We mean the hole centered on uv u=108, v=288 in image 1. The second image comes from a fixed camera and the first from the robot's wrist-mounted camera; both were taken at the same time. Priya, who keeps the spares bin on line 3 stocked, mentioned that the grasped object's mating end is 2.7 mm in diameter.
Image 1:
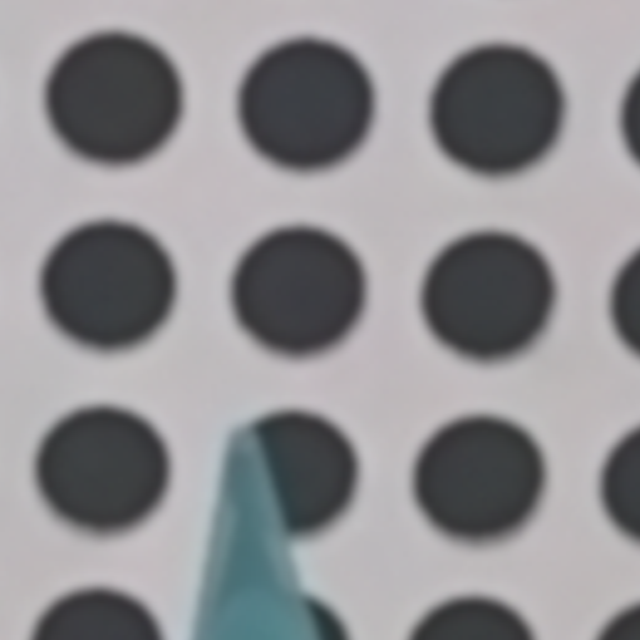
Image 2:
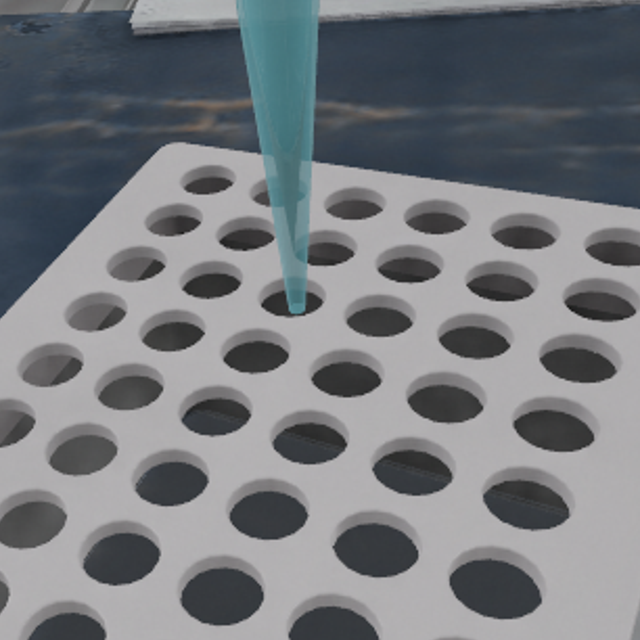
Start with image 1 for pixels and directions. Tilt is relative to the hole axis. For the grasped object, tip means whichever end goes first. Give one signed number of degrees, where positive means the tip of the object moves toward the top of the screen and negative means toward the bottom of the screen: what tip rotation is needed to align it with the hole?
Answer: -5
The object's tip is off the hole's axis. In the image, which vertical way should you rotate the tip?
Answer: Down
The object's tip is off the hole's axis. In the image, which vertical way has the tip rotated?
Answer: Up
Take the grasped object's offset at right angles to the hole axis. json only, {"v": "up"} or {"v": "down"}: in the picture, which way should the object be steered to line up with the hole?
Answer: {"v": "up"}
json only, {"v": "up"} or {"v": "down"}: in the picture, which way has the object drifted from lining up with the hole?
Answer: {"v": "down"}
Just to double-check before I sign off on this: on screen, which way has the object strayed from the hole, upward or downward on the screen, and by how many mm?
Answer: Downward, 5.6 mm
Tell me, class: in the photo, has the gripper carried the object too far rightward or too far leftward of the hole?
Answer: It has carried it too far rightward.
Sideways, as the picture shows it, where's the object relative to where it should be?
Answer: Too far right
